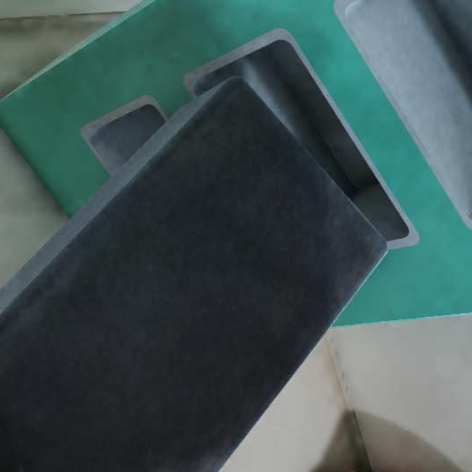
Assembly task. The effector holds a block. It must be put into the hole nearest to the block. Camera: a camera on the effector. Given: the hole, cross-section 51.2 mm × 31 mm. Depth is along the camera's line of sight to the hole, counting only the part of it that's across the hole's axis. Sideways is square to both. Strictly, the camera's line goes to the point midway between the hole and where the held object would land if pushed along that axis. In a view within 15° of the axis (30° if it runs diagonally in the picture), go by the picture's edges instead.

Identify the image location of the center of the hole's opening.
(296, 156)

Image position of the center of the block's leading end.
(284, 170)

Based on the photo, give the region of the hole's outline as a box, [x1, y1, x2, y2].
[188, 35, 413, 257]

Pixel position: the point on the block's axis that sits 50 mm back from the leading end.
(135, 339)

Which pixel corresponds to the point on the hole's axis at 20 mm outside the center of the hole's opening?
(251, 209)

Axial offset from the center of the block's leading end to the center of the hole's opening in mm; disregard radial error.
5 mm

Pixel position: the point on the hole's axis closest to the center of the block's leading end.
(285, 169)

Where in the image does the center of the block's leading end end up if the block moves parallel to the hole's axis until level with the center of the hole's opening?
(295, 157)

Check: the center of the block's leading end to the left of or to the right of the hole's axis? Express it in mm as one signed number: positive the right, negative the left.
0

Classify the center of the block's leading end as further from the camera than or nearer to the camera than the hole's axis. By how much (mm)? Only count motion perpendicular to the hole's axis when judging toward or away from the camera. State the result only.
0 mm

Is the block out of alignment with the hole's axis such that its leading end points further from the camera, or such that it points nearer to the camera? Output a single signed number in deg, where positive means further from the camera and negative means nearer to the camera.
-15

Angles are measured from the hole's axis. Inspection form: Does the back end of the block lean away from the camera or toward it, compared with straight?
The back end leans 15° away from the camera.

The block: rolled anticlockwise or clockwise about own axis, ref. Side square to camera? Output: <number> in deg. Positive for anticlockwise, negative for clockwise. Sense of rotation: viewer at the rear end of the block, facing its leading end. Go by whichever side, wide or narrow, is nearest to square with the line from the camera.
-16

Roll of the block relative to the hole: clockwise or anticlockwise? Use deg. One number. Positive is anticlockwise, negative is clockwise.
7

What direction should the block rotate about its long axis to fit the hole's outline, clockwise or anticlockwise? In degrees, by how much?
clockwise, 7°
